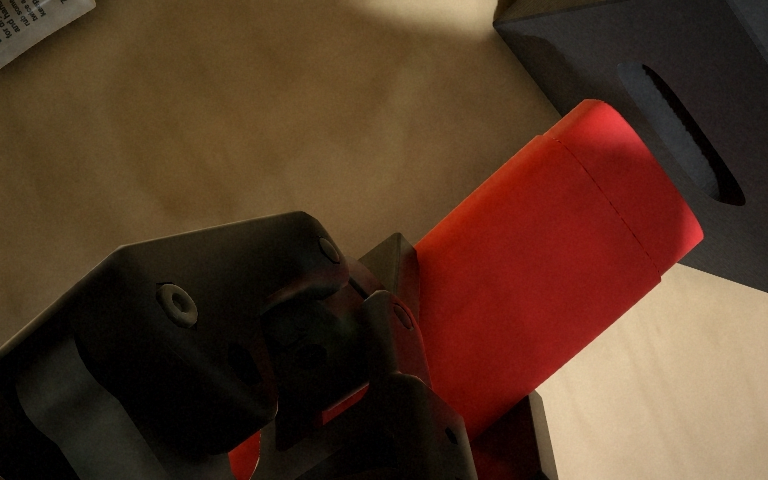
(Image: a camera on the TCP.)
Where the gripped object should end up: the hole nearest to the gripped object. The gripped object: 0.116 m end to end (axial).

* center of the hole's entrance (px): (680, 135)
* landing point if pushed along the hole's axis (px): (688, 127)
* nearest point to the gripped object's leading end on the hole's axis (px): (638, 175)
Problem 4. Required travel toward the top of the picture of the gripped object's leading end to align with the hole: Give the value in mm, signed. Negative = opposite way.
-0.1
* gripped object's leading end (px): (645, 168)
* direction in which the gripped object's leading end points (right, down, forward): [0.76, -0.65, 0.05]
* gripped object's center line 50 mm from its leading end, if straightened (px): (480, 323)
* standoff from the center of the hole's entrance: 13.6 mm
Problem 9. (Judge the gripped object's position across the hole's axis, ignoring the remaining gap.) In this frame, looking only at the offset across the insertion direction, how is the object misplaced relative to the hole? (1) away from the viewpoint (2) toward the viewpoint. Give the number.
2
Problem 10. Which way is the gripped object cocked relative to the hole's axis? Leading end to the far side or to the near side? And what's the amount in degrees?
near side, 1 deg
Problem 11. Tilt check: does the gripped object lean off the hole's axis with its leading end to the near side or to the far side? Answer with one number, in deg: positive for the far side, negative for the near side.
-1
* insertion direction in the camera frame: [0.73, -0.67, 0.07]
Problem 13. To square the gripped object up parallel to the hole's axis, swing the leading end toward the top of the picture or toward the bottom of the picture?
up
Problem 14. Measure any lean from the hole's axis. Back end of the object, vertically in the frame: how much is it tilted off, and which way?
2°, up
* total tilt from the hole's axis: 2 deg
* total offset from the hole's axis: 6.4 mm
